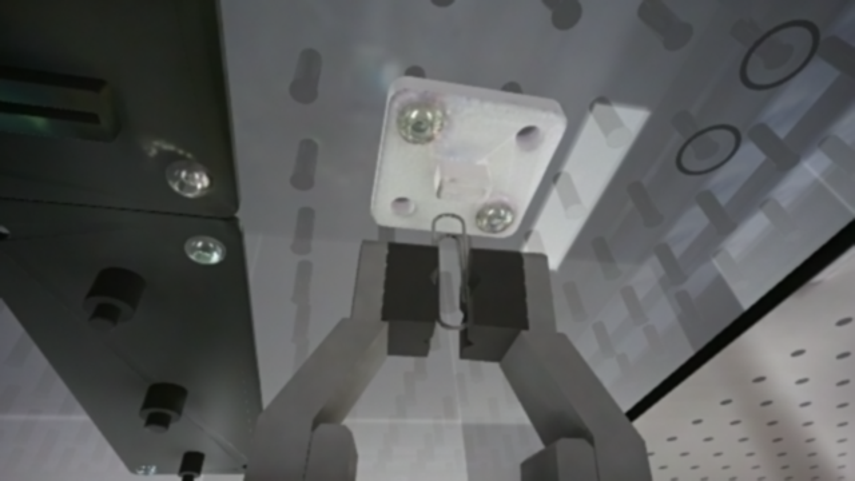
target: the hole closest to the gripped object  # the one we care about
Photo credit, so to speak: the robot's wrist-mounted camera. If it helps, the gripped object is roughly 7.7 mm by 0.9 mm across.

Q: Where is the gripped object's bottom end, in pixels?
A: x=448, y=213

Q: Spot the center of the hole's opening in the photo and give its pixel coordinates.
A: x=464, y=190

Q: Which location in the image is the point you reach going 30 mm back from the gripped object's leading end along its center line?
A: x=451, y=310

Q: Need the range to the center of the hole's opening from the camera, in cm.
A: 10.9 cm

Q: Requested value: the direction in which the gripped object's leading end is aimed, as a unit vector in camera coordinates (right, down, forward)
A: [0.02, -0.64, 0.77]

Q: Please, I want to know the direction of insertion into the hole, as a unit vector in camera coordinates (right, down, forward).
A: [-0.07, -0.73, 0.69]

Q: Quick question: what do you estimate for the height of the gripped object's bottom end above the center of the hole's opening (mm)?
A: 2.7 mm

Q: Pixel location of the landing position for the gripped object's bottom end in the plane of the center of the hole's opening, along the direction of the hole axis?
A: x=447, y=206

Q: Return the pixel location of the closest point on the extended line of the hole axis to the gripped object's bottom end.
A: x=465, y=198

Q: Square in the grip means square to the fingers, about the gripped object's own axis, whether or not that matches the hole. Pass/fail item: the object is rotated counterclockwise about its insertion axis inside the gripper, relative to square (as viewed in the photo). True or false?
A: True

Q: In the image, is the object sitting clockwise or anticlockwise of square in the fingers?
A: anticlockwise

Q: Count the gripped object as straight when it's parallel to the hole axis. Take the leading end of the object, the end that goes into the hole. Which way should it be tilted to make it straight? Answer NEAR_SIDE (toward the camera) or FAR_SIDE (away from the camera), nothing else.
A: NEAR_SIDE

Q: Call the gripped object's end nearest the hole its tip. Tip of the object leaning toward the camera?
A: No

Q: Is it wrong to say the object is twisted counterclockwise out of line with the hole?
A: No

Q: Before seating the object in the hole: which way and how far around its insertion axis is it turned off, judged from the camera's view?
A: counterclockwise 12°

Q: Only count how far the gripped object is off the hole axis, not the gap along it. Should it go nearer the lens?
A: Yes

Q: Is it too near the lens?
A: No

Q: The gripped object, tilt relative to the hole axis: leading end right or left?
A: Right

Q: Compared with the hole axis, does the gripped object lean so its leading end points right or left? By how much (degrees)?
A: Right, 4 degrees
